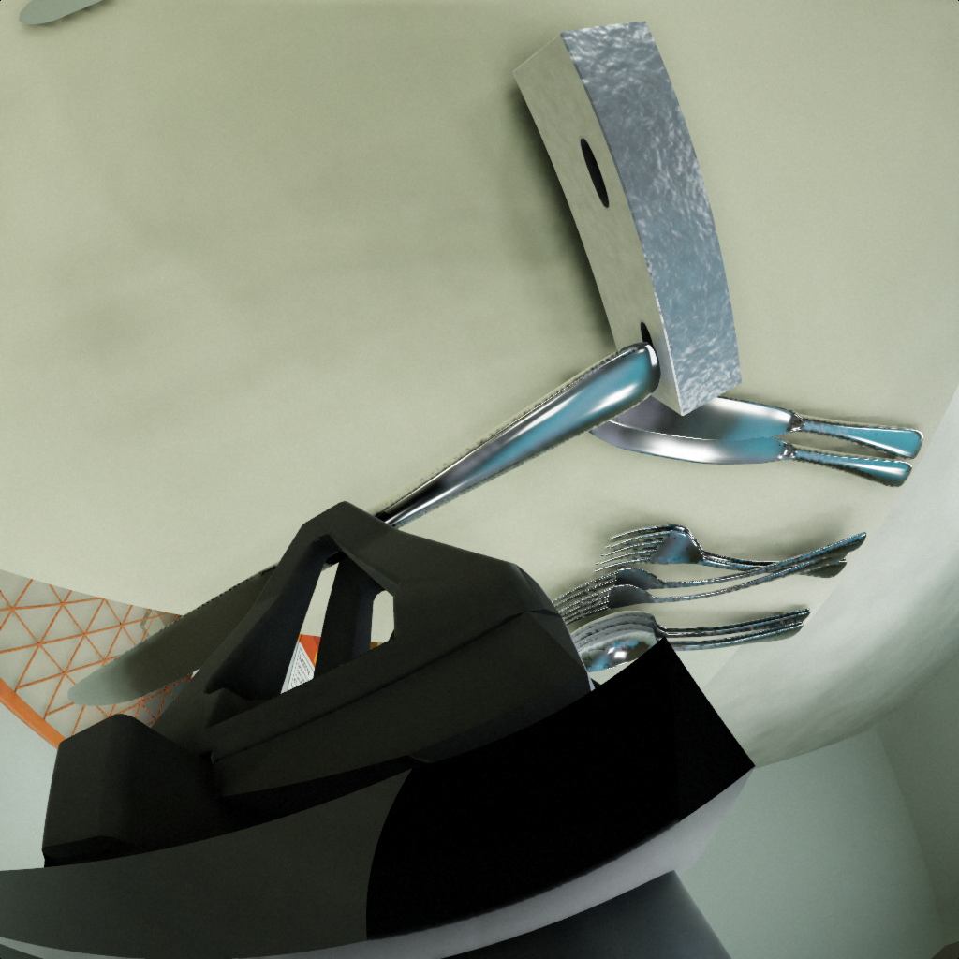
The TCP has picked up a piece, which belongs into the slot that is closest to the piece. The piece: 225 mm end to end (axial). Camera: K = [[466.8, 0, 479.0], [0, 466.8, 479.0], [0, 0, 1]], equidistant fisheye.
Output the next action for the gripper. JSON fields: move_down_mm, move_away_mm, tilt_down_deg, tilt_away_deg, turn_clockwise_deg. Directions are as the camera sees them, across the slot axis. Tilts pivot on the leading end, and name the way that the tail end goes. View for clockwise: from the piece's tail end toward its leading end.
{"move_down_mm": -3.7, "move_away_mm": 1.7, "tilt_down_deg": -2, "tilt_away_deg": 5, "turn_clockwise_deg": 0}
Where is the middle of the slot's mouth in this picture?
[649, 351]
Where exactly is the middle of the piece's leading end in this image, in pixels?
[657, 362]
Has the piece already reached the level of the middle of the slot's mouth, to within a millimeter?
Yes
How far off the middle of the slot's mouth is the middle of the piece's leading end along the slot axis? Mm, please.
0.1 mm
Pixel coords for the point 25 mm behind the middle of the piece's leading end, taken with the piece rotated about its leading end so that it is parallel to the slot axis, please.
[586, 398]
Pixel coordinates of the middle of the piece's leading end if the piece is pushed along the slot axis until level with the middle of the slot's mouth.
[657, 361]
